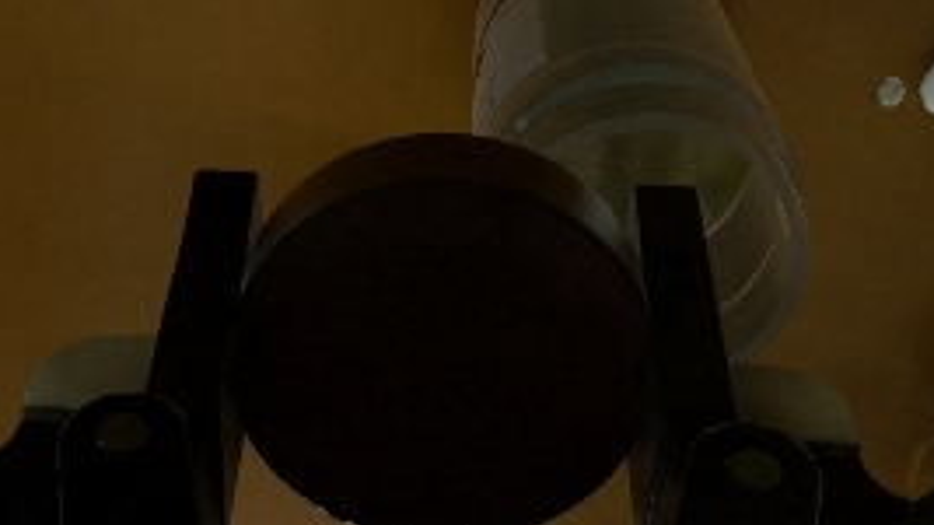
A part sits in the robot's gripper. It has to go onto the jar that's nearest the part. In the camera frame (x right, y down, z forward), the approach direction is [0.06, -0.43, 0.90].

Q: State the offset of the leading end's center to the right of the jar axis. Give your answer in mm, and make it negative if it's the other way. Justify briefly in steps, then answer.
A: Leading end at (442, 316), jar at (646, 262)
Gap along the axis ≈ 17.5 mm
Pushed straight on, it lands at (445, 244)
Its miss has a component of 198.8 px left
Scale that way ≈ 8.38 px/mm
Offset = 198.8 / 8.38 = 23.7 mm
Final answer: -23.7

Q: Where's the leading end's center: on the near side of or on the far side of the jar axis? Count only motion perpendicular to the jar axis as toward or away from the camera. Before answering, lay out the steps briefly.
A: Leading end at (442, 316), jar at (646, 262)
Gap along the axis ≈ 17.5 mm
Pushed straight on, it lands at (445, 244)
Its miss has a component of 34.6 px to the near side
Scale that way ≈ 7.43 px/mm
Offset = 34.6 / 7.43 = 4.7 mm
Final answer: Near side

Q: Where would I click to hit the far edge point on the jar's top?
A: (654, 399)

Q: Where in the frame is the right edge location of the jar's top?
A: (811, 248)

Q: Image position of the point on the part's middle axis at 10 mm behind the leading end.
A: (441, 366)

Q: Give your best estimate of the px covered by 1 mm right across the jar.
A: 8.5

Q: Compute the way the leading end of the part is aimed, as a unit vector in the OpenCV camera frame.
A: [0.04, -0.45, 0.89]

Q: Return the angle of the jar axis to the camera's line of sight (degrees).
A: 28°

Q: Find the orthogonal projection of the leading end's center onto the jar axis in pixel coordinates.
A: (663, 336)

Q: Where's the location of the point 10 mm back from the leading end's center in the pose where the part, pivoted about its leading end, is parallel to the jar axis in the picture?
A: (439, 364)
